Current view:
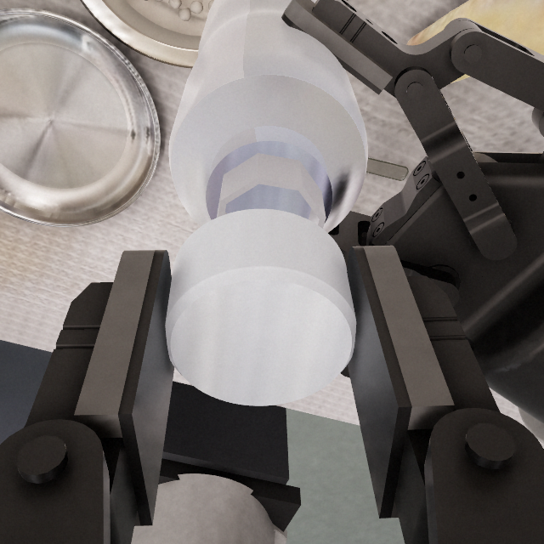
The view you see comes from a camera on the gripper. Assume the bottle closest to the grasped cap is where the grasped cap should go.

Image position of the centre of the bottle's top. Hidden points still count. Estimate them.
(269, 228)
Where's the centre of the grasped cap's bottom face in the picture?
(259, 281)
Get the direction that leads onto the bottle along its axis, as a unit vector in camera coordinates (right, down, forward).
[-0.02, -0.58, 0.82]
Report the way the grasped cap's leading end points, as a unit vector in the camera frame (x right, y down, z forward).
[-0.03, -0.64, 0.77]
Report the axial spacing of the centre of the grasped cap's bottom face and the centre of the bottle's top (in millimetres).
32
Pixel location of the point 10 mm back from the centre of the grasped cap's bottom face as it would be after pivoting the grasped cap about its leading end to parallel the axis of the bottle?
(259, 316)
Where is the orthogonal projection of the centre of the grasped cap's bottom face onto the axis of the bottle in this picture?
(272, 318)
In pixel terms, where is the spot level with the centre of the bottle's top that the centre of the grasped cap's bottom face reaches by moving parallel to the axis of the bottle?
(259, 195)
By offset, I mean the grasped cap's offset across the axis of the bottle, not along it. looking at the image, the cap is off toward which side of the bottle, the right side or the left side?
the left side
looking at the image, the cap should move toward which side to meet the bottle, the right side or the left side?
the right side
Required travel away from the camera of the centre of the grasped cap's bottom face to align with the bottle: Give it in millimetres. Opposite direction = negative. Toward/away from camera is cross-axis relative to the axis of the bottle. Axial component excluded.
9
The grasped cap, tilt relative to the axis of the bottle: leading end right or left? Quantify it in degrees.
1° left
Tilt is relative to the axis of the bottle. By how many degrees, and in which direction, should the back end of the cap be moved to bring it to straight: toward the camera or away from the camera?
4°, toward the camera
